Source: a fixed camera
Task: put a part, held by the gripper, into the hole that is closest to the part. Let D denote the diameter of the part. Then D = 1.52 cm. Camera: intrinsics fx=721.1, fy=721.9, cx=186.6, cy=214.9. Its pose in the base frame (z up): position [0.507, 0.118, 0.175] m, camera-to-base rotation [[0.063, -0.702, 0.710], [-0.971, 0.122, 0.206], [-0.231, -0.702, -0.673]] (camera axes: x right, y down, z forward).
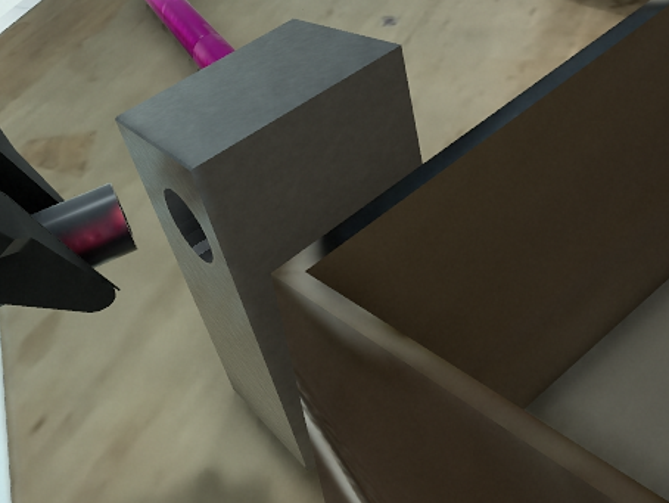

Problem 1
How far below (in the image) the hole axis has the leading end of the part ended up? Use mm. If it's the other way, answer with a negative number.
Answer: -8.6
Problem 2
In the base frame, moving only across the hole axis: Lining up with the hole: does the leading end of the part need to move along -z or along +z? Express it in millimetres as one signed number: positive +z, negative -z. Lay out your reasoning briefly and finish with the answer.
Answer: Move down in the image ≈ 8.6 mm, along [-0.56, -0.40, -0.73]
Move farther from the camera ≈ -5.2 mm, along [0.60, 0.42, -0.68]
z: 8.6 × -0.73 + -5.2 × -0.68 = -2.7 mm
Answer: -2.7
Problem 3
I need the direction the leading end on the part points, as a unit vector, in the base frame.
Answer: [0.36, -0.93, 0.02]
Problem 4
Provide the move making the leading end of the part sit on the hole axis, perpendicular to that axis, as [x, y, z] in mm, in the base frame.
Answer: [-7.9, -5.6, -2.8]
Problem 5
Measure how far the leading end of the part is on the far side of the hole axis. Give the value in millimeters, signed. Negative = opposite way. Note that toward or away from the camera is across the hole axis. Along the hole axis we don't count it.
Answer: 5.2
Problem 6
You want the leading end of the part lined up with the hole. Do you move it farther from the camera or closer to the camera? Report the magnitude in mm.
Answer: Closer, 5.2 mm
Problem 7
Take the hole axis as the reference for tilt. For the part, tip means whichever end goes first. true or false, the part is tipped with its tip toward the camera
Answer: true
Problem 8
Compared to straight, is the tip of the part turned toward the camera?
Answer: Yes
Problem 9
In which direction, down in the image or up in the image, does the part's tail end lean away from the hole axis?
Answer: Up
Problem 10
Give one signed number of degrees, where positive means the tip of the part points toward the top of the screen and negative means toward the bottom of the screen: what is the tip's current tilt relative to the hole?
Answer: -9
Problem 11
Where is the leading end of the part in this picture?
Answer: [124, 216]
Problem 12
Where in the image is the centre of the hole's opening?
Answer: [188, 226]
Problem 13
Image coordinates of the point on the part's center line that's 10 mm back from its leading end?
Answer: [80, 234]
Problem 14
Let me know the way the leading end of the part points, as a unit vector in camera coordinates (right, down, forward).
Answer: [0.92, -0.38, 0.04]
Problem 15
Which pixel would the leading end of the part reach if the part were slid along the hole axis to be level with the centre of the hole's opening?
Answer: [161, 194]
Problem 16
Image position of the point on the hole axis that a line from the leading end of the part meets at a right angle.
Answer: [149, 249]
